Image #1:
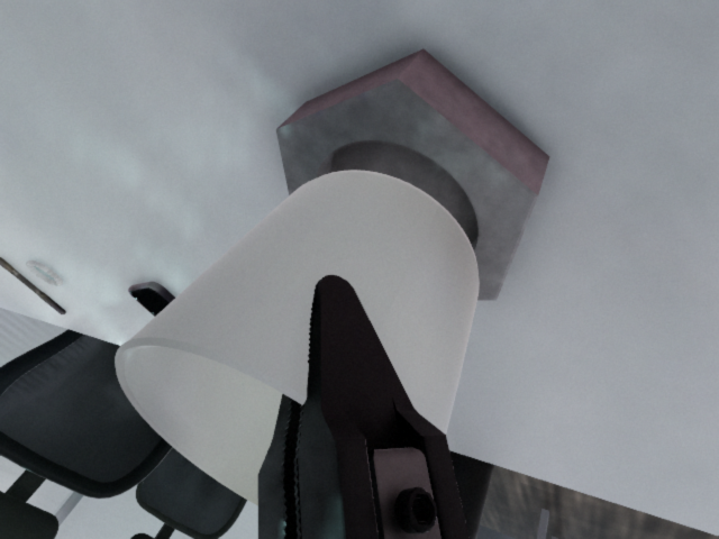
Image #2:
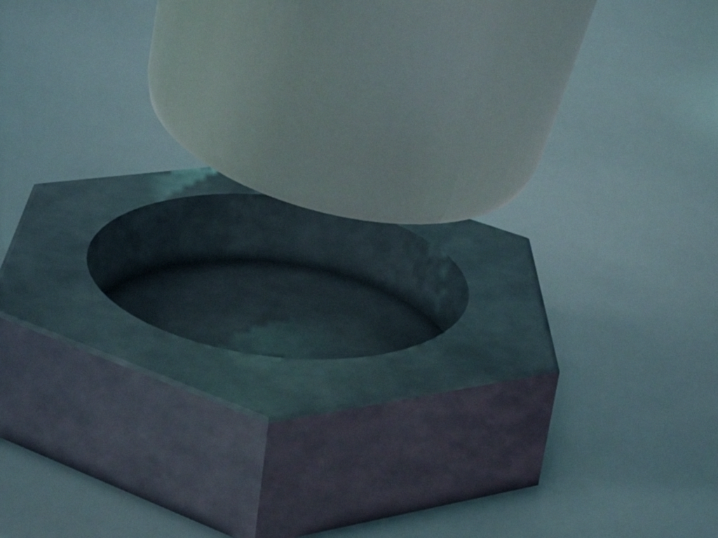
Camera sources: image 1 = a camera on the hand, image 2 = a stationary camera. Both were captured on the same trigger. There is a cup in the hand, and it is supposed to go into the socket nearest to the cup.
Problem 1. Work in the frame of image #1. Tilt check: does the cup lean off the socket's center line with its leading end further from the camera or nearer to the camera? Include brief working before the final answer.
Leading end at (374, 262)
50 mm back along its center line: (311, 369)
If it were straight, that would be at (306, 379)
The difference has a component of 8.7 px nearer to the camera
At about 1.17 px/mm, that's 8.7 / 1.17 = 7.4 mm
Its rear end leans asin(7.4 / 50) = 9° that way, so its leading end points further from the camera
=> Further
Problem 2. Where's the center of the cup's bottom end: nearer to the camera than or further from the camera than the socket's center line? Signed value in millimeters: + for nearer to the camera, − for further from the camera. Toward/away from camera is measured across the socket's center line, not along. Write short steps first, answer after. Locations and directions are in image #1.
Image #1: leading end at (374, 262), socket at (390, 219)
Image #2: leading end at (341, 125), socket at (279, 269)
Let g be the gap along the axis, d the offset away from image #1's camera, and s the offset to the right in image #1
s ≈ 3.5 mm
In image #1 it looks 16.3 mm out along the axis: 0.73 g + 0.68 d - 0.01 s = 16.3
In image #2 it looks 8.6 mm across the axis (right is positive): -0.66 d - 0.75 s = 8.6
Solving: g = 38.2 mm, d = -17.0 mm
=> 17.0
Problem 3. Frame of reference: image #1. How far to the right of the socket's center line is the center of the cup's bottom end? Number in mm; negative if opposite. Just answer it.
3.5
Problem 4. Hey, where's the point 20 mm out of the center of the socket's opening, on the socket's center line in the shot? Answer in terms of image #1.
(372, 249)
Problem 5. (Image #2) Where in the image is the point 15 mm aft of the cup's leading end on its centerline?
(359, 55)
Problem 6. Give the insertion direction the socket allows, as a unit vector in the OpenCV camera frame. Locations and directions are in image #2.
[-0.12, 0.90, 0.41]
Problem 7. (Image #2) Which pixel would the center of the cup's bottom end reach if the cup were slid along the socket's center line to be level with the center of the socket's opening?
(318, 305)
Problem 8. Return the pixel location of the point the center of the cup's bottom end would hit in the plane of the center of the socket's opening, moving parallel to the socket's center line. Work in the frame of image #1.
(412, 199)
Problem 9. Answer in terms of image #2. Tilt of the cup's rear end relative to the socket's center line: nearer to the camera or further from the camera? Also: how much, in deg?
Nearer, 6°
